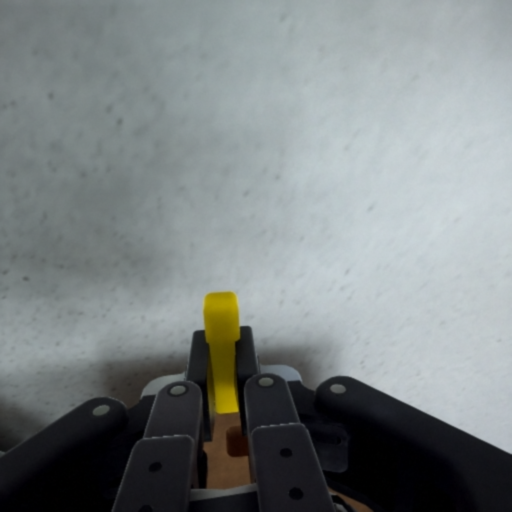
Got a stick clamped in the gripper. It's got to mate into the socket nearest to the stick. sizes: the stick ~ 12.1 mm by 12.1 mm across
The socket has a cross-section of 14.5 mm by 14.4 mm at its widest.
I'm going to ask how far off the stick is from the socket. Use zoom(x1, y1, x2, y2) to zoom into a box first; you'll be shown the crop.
zoom(100, 302, 310, 512)
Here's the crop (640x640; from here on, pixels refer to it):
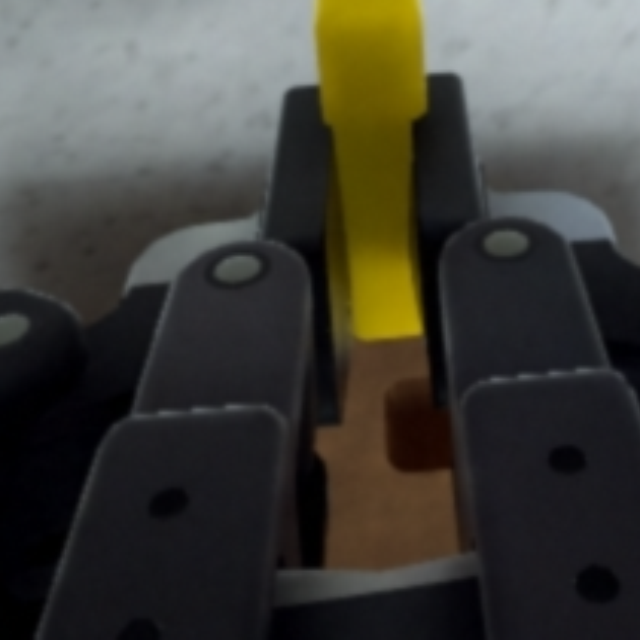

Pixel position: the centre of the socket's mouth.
[432, 422]

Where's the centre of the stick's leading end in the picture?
[391, 309]

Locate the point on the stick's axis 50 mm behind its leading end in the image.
[367, 9]

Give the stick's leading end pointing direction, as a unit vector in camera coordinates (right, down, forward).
[0.02, 0.88, 0.48]

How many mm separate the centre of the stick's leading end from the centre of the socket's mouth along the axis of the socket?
30.6 mm

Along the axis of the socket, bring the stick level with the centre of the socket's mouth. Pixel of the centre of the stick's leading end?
[398, 426]

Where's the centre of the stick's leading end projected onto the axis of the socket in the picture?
[428, 305]

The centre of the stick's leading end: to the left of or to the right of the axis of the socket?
Left

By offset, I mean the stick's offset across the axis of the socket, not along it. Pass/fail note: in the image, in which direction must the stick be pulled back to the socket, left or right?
Right

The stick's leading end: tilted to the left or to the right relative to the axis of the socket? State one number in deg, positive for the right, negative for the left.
+0.8

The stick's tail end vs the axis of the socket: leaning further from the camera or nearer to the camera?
Further

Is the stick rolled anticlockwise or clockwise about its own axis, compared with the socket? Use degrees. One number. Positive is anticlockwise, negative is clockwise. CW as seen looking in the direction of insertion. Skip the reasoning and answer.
+0.3

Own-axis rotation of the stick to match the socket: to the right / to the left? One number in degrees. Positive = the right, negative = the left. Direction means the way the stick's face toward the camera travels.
-0.3
